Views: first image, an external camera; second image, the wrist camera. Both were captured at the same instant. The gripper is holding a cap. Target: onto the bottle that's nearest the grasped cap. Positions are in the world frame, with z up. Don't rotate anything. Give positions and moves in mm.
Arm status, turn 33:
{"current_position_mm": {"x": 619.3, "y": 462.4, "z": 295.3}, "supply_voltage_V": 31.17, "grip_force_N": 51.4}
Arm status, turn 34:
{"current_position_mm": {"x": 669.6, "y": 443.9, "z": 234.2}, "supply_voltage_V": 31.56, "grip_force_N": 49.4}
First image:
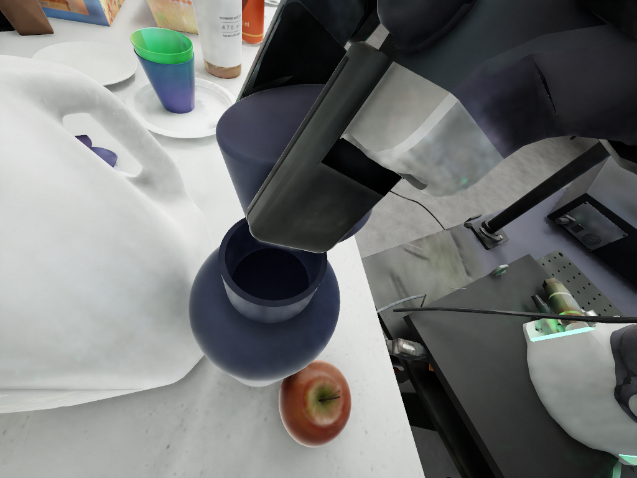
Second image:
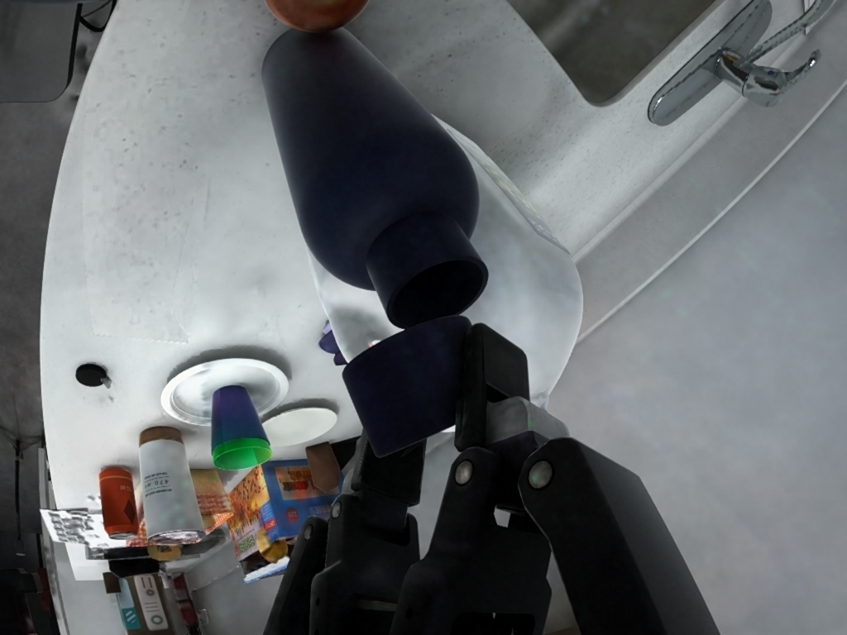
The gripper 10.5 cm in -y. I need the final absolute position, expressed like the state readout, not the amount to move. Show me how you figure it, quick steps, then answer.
Now at {"x": 669.6, "y": 443.9, "z": 234.2}
Move by {"x": 0.0, "y": -105.0, "z": 0.0}
x: 669.6 + 0.0 = 669.6
y: 443.9 - 105.0 = 338.9
z: 234.2 + 0.0 = 234.2
Answer: {"x": 669.6, "y": 338.9, "z": 234.2}
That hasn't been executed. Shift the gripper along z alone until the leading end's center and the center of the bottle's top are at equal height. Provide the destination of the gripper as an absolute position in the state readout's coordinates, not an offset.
{"x": 669.6, "y": 443.9, "z": 220.9}
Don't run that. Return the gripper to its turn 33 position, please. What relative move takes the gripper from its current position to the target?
{"x": -50.3, "y": 18.5, "z": 61.1}
